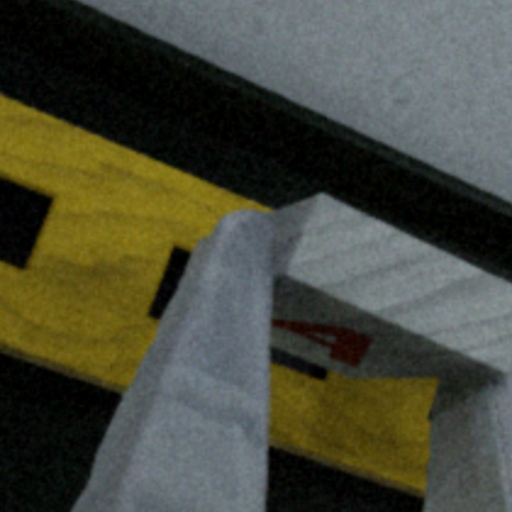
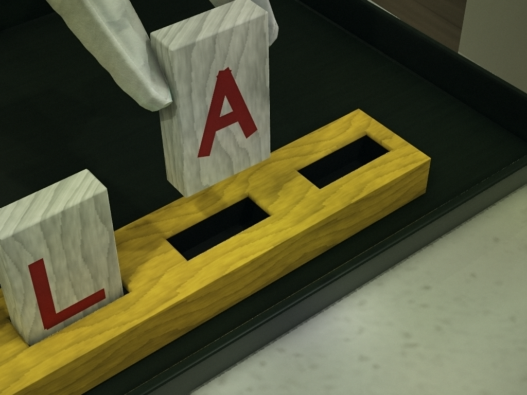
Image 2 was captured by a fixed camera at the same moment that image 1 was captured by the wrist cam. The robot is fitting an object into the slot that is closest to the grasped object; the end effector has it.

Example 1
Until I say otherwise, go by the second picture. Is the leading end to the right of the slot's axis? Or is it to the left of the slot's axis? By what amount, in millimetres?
Right, 1.1 mm
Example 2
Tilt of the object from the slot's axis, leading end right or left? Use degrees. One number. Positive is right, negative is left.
1.0
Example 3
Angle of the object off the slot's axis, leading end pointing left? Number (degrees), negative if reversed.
-1.0
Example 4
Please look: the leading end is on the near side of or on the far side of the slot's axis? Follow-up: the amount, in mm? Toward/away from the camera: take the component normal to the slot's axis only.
Far side, 2.7 mm
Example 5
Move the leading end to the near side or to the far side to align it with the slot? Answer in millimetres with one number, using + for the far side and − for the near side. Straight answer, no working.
-2.7
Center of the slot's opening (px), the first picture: (252, 314)
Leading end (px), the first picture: (276, 309)
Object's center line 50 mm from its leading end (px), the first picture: (398, 289)
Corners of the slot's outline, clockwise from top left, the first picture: (174, 242), (351, 313), (327, 384), (146, 316)
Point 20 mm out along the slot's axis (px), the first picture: (287, 307)
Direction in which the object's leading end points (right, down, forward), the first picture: [-0.46, 0.11, 0.88]
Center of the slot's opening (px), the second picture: (218, 225)
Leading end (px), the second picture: (219, 169)
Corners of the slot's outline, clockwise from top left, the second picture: (163, 236), (247, 192), (272, 214), (187, 260)
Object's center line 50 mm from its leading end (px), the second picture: (210, 39)
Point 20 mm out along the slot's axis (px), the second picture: (216, 181)
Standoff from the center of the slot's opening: 22.9 mm
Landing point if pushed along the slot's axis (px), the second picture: (221, 219)
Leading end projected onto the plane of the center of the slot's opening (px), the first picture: (237, 318)
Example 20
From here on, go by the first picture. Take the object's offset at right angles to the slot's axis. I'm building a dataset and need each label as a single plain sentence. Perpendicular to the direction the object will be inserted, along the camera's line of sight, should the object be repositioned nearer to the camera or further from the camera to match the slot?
It should be repositioned further from the camera.
